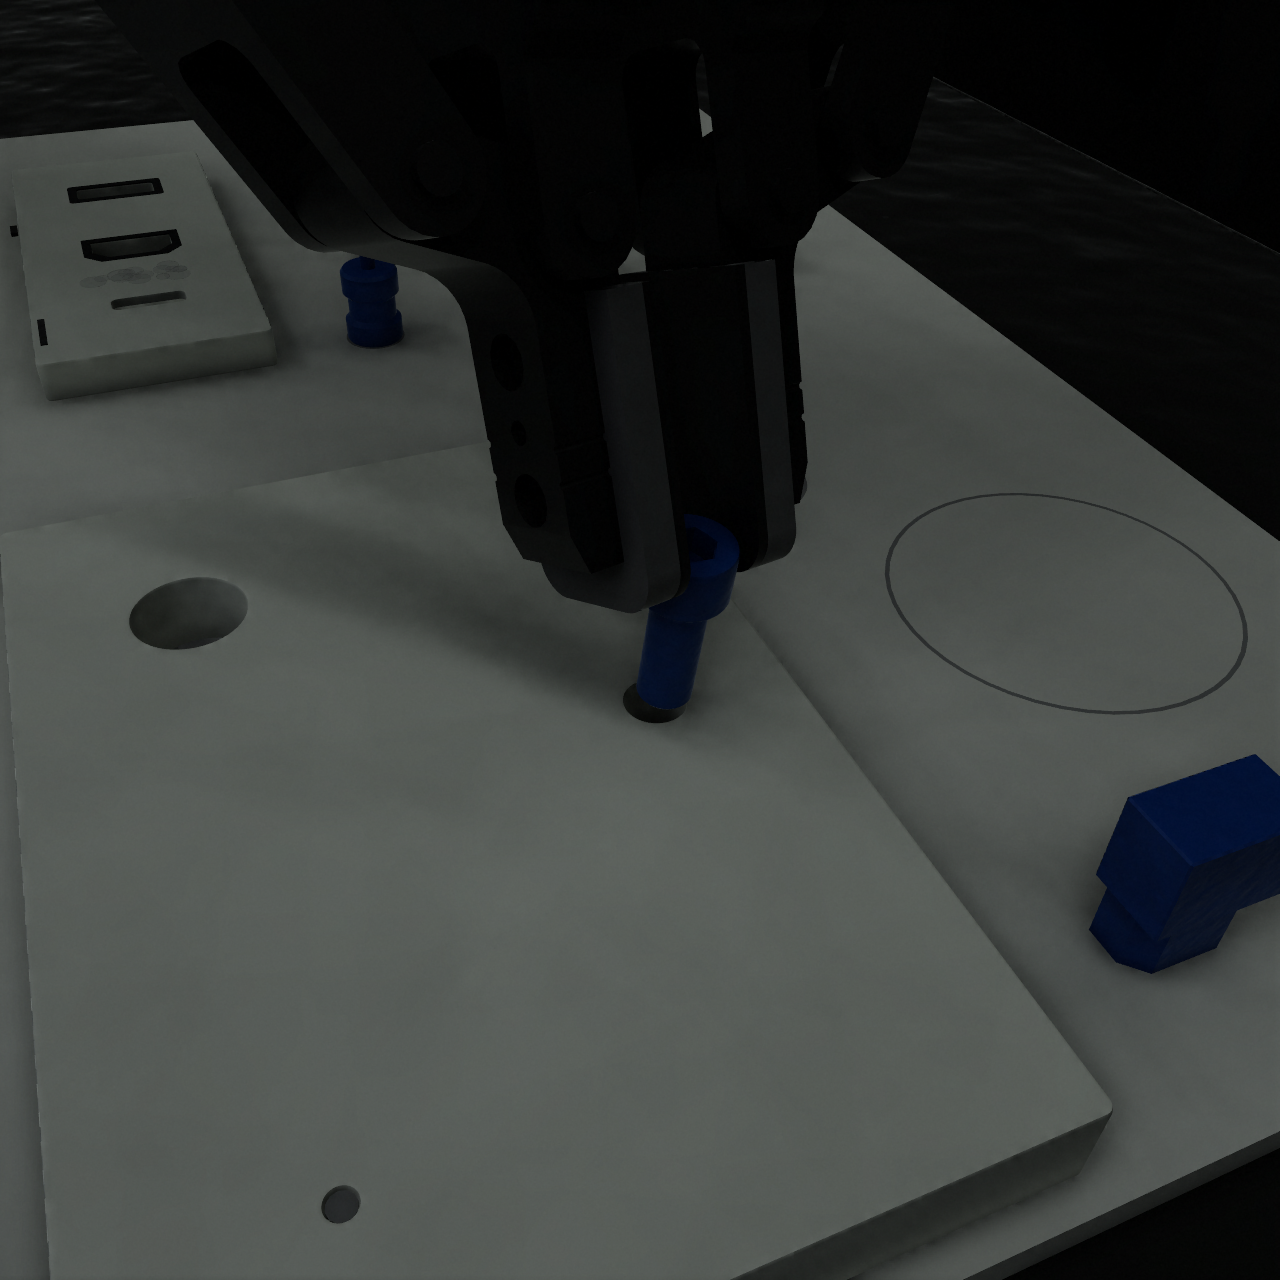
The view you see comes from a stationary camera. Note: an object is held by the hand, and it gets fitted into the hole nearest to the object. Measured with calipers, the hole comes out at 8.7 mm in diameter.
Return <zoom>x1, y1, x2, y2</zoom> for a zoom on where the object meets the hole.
<zoom>530, 510, 760, 740</zoom>
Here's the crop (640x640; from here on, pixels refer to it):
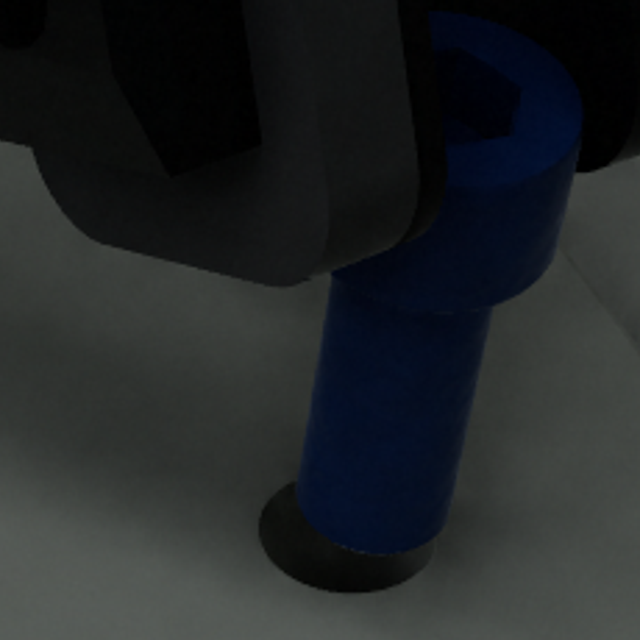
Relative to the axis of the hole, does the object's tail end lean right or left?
right
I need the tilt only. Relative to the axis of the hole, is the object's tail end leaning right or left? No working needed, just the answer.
right
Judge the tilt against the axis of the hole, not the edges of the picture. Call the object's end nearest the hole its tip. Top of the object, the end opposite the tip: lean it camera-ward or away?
Away
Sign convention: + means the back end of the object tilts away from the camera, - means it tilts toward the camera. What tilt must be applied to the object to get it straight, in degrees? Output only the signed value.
+4
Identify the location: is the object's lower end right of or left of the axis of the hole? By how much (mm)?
right, 1.1 mm
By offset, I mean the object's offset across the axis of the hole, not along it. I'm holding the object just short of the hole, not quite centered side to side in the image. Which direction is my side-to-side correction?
Leftward.
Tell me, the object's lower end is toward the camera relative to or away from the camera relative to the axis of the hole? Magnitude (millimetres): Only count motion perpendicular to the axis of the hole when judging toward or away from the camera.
toward, 1.1 mm
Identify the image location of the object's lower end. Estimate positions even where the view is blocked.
(372, 502)
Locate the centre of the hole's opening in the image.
(348, 527)
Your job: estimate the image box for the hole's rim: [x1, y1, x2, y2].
[261, 469, 435, 588]
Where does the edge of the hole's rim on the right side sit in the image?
(436, 533)
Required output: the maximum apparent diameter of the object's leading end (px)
156 px
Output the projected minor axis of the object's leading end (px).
112 px
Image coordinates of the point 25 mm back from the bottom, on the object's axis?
(444, 123)
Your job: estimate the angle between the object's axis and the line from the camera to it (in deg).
44 deg
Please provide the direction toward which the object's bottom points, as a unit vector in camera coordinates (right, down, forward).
[-0.12, 0.71, 0.69]
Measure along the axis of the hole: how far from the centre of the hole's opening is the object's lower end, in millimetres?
2.8 mm
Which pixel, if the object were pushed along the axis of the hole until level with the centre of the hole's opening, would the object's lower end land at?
(369, 543)
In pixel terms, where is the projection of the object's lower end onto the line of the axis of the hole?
(351, 487)
